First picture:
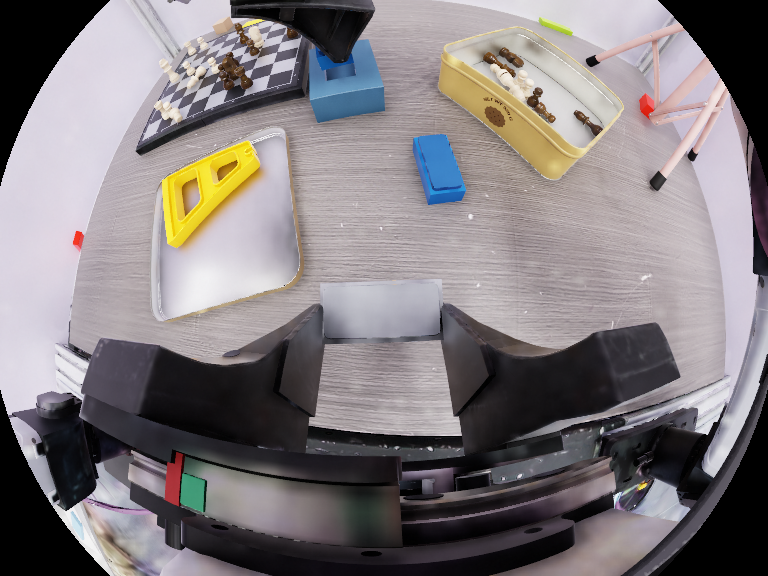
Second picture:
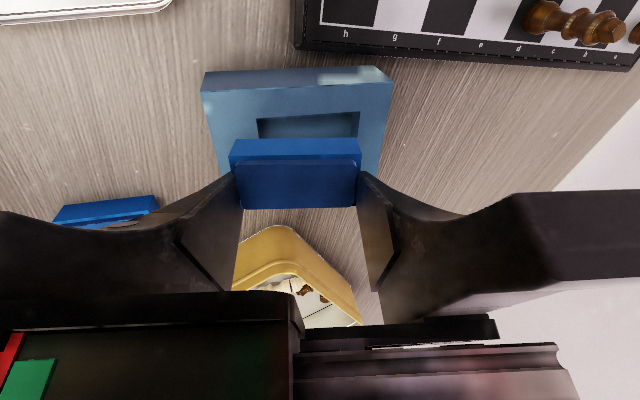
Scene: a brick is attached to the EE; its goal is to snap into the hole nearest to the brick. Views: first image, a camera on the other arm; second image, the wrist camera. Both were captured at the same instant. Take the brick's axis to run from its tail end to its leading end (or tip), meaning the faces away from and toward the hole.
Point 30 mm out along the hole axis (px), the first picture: [334, 42]
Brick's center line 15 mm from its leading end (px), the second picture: [297, 178]
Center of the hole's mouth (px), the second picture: [310, 139]
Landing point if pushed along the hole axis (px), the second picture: [290, 139]
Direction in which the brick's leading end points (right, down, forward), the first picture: [0.07, -0.02, 1.00]
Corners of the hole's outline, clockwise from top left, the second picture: [255, 118], [360, 111], [355, 156], [262, 165]
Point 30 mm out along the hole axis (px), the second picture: [320, 164]
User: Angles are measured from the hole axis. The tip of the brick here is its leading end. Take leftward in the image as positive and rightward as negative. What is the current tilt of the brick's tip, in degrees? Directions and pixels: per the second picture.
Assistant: -9°
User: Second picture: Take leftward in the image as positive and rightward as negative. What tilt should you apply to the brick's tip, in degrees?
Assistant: 9°
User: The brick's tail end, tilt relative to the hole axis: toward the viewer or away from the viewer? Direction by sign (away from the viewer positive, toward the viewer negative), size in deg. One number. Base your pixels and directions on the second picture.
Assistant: -7
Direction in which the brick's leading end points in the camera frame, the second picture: [-0.04, -0.59, 0.80]
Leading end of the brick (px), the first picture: [334, 48]
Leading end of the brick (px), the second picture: [297, 164]
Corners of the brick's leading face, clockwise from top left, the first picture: [317, 36], [346, 28], [354, 62], [321, 70]
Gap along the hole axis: 0.0292 m
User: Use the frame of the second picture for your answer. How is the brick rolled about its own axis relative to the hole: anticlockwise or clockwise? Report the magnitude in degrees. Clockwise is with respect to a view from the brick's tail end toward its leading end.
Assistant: 0 deg
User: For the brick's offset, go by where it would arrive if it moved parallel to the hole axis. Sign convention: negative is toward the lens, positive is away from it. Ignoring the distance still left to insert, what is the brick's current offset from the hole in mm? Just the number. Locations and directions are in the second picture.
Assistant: -4.2
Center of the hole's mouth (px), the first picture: [338, 63]
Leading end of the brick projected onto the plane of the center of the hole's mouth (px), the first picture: [338, 68]
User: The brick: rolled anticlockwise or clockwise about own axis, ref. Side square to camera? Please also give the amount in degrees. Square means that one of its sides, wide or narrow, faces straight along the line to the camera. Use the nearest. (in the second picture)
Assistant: Anticlockwise, 5 deg
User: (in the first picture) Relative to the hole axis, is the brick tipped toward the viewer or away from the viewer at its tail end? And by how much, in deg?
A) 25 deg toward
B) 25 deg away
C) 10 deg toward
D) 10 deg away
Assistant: C
